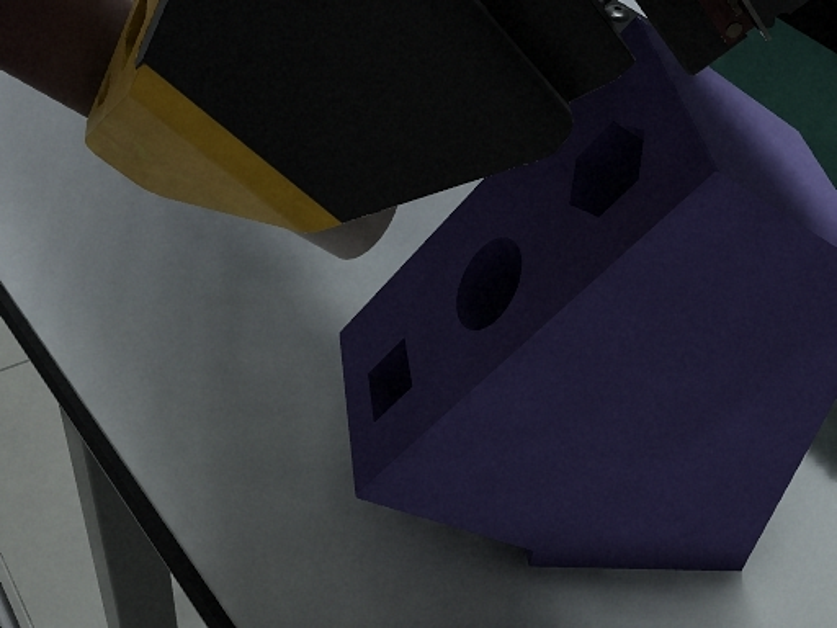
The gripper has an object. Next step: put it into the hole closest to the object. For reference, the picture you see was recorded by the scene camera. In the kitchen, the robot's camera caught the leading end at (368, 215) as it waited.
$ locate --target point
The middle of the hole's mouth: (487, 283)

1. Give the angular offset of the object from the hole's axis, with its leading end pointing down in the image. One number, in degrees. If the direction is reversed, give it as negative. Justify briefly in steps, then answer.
Leading end at (368, 215)
50 mm back along its center line: (131, 73)
If it were straight, that would be at (116, 95)
The difference has a component of 26.4 px up in the image
At about 6.22 px/mm, that's 26.4 / 6.22 = 4.2 mm
Its rear end leans asin(4.2 / 50) = 5° that way, so its leading end points down in the image
So: 5
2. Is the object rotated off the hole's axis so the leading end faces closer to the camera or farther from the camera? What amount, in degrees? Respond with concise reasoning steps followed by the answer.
Leading end at (368, 215)
50 mm back along its center line: (131, 73)
If it were straight, that would be at (116, 95)
The difference has a component of 3.3 px closer to the camera
At about 1.24 px/mm, that's 3.3 / 1.24 = 2.7 mm
Its rear end leans asin(2.7 / 50) = 3° that way, so its leading end points farther from the camera
So: 3° farther
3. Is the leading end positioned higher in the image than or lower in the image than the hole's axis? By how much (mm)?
2.1 mm higher
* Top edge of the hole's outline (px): (509, 238)
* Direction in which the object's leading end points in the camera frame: [0.73, 0.40, 0.56]
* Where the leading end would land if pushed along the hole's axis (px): (494, 275)
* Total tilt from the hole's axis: 6°
